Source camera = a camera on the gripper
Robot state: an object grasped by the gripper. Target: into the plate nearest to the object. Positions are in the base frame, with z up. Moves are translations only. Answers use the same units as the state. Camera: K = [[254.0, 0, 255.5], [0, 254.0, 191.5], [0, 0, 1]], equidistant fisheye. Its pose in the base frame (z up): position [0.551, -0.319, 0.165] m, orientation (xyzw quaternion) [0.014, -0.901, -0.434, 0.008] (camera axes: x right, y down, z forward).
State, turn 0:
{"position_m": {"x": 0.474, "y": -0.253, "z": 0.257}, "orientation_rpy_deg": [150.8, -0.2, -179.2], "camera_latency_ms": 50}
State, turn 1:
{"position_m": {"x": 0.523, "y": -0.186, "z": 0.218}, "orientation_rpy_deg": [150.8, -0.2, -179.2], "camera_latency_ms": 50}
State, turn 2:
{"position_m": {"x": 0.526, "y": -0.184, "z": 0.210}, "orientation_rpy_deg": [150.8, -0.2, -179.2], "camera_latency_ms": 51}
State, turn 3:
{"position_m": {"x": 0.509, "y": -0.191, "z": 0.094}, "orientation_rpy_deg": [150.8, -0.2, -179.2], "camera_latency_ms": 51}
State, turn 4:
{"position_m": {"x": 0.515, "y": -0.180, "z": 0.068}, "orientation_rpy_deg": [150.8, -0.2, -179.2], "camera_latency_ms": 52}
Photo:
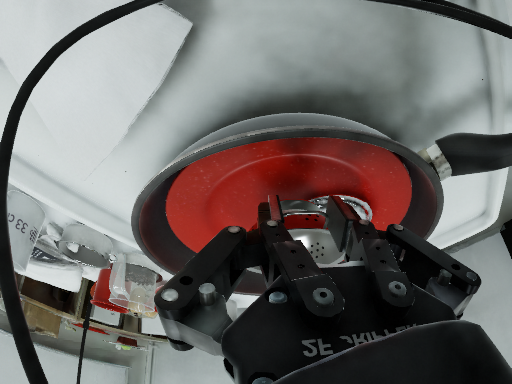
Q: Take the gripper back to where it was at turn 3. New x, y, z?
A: {"x": 0.509, "y": -0.191, "z": 0.094}
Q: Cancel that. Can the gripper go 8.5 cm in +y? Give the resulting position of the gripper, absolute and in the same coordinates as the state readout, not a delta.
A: {"x": 0.515, "y": -0.095, "z": 0.068}
